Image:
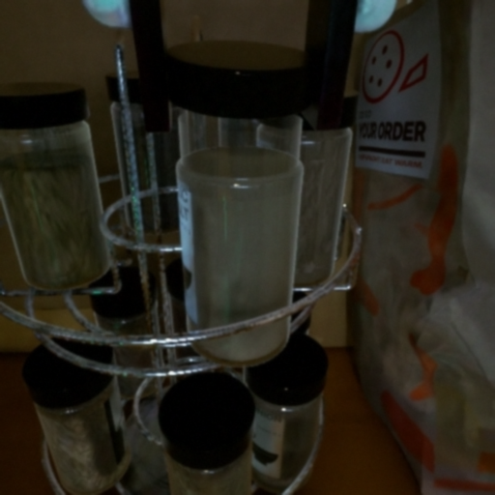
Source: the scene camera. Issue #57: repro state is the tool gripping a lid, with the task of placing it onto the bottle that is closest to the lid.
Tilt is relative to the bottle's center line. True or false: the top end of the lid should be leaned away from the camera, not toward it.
True

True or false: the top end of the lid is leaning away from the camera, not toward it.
False

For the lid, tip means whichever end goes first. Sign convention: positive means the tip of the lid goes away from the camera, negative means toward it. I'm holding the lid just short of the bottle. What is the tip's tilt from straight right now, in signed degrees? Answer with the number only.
7.1

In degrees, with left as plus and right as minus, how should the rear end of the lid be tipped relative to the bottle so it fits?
+2.0°

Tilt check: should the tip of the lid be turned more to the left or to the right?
right

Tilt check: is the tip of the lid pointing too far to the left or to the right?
left
